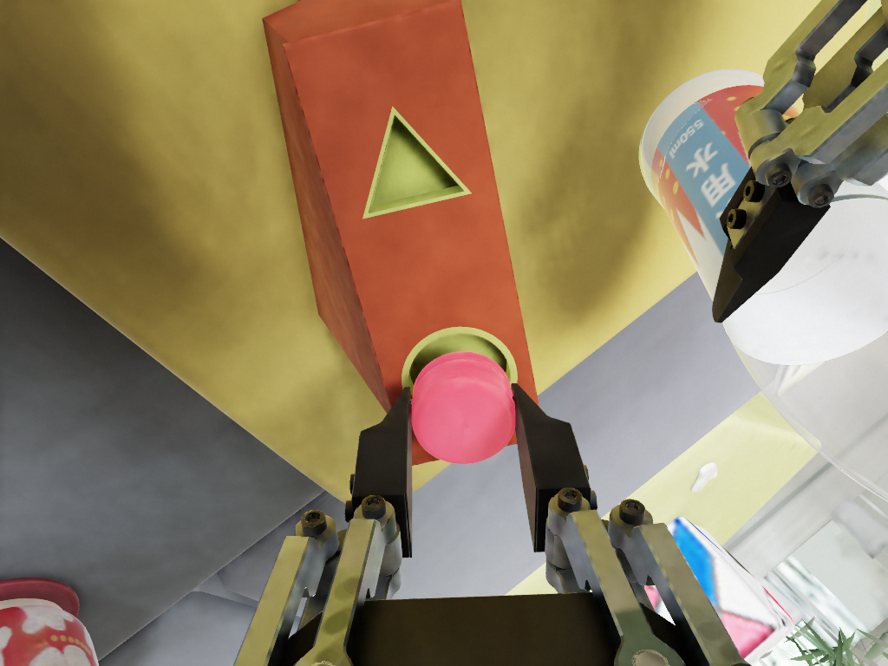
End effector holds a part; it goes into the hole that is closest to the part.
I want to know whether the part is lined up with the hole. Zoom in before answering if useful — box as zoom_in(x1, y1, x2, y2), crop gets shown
zoom_in(380, 290, 600, 510)
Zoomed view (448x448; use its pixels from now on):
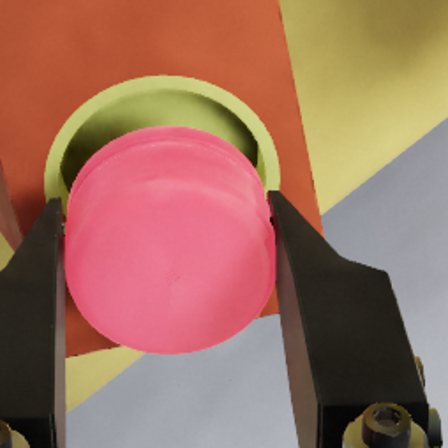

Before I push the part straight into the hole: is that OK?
No. Tilt the part's tail end 4.0° toward the camera, pivoting on its leading end. Shift the part 2 mm away from the camera. Then guide it straight in.
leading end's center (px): (166, 211)
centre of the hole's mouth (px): (162, 183)
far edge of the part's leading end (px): (176, 291)
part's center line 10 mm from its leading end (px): (170, 246)
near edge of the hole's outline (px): (151, 89)
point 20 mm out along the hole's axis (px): (169, 243)
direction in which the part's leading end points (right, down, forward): [-0.03, -0.46, 0.89]

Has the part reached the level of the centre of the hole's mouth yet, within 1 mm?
no
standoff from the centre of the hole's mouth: 14 mm
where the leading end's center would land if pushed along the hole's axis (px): (162, 172)
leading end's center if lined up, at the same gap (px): (166, 223)
